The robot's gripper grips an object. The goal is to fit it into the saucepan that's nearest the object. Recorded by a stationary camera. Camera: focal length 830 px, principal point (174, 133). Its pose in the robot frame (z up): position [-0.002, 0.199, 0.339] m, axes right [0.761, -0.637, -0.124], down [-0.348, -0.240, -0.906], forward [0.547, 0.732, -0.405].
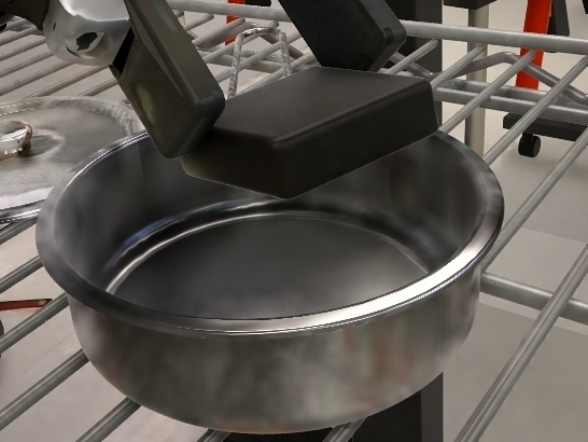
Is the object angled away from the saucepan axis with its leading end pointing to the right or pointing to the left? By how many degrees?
Right, 2.1 degrees
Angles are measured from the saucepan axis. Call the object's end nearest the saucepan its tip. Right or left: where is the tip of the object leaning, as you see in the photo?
right
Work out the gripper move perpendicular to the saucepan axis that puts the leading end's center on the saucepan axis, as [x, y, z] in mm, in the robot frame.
[-12.4, 4.1, 0.0]
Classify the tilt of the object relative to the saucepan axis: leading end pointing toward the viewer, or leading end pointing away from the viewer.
Toward
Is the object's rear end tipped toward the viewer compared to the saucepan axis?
No
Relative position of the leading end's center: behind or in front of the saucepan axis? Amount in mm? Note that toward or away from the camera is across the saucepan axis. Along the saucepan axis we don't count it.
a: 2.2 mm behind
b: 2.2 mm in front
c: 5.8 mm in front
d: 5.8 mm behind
d
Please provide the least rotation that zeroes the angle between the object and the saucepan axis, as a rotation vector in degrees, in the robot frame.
[6, -3, 0]
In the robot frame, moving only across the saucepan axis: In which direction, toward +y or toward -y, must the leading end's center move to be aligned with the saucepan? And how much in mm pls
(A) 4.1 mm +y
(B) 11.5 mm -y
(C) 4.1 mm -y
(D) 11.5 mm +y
A
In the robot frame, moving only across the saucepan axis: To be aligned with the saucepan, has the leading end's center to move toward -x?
Yes
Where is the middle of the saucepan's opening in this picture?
(260, 189)
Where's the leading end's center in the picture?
(311, 156)
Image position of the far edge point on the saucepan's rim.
(259, 108)
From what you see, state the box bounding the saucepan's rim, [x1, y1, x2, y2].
[56, 107, 480, 317]
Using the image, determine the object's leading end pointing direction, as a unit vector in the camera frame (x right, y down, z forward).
[0.15, 0.94, 0.30]
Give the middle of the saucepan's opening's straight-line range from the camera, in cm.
18.3 cm
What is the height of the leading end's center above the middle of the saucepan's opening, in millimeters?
4.1 mm
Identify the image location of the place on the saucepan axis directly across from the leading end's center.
(259, 172)
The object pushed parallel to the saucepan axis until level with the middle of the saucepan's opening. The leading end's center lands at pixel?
(312, 173)
